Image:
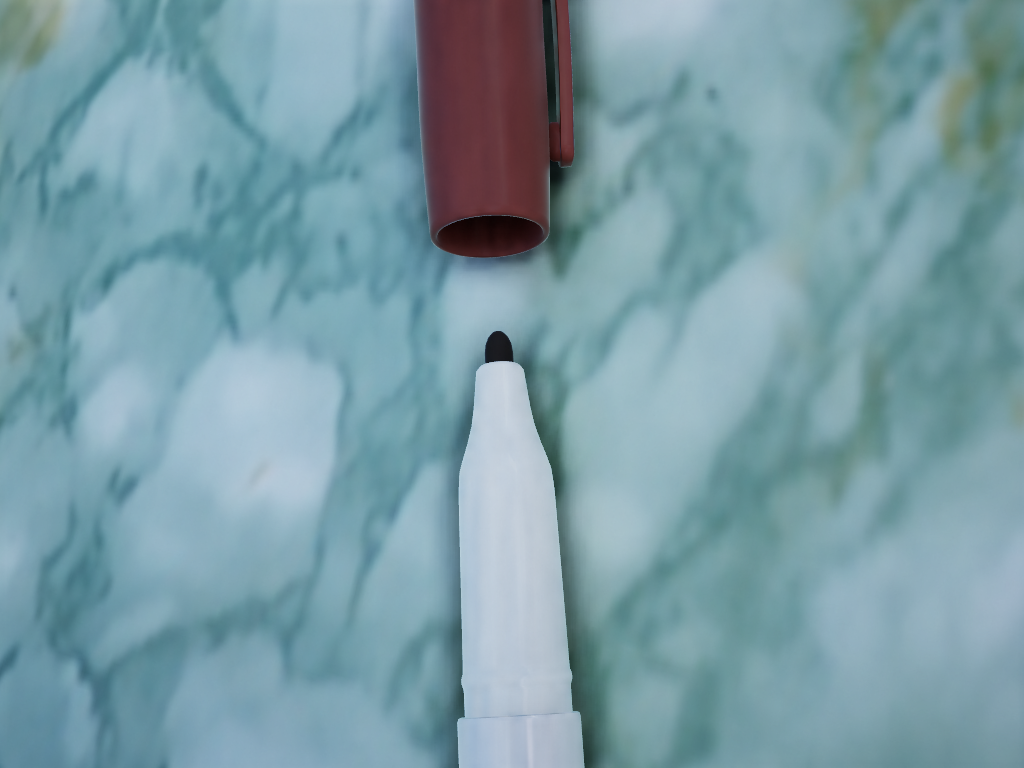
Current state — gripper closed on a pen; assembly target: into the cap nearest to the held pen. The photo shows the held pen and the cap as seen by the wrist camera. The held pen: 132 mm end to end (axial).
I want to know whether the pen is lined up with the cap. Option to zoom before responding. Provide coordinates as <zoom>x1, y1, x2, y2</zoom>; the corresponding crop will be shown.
<zoom>250, 100, 840, 690</zoom>
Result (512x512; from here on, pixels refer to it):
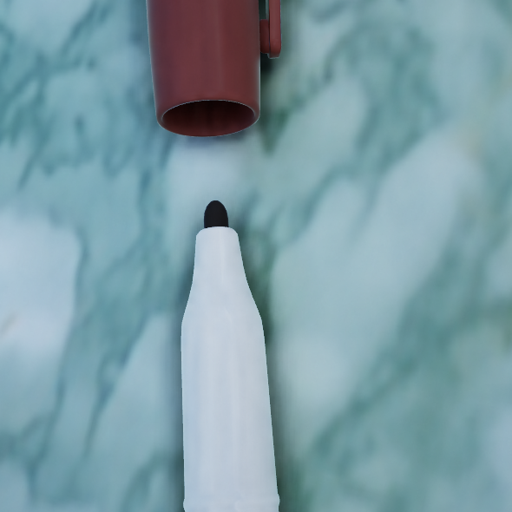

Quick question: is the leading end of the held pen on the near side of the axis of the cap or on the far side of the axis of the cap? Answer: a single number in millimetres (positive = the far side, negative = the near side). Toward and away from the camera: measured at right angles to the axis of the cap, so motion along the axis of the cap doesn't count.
2.1

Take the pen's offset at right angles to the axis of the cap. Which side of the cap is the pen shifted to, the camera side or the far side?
The far side, 2.1 mm.
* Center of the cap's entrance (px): [208, 118]
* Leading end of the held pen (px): [214, 200]
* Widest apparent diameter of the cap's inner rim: 91 px
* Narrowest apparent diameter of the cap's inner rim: 35 px
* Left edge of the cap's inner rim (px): [162, 121]
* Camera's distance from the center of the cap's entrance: 10.6 cm
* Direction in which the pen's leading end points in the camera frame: [-0.06, -0.96, 0.26]
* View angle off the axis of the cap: 68°
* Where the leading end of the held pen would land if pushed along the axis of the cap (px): [211, 126]
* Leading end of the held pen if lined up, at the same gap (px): [212, 193]
